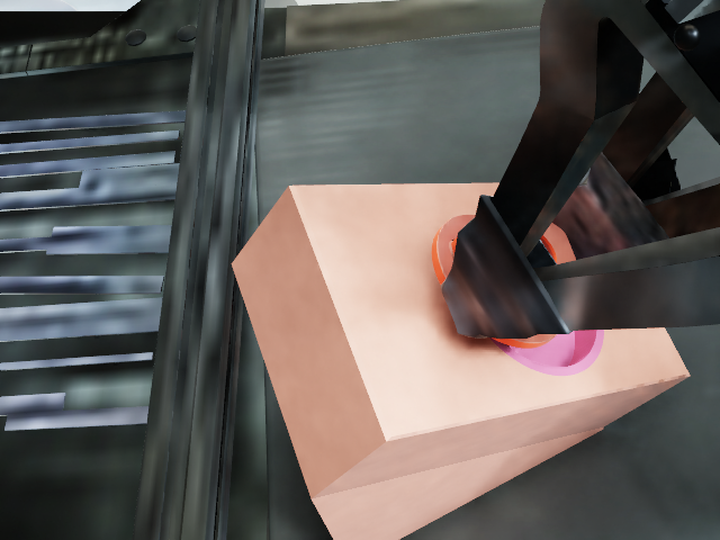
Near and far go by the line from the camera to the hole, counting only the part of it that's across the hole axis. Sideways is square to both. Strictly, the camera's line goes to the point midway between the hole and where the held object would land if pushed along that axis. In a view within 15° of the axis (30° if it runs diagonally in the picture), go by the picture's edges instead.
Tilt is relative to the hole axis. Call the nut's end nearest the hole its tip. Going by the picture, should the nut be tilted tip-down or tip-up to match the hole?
tip-up
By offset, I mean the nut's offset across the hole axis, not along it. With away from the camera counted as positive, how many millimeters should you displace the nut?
15 mm
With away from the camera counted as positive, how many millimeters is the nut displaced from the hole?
-15 mm
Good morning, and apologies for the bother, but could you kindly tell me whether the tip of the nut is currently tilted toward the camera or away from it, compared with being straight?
Toward
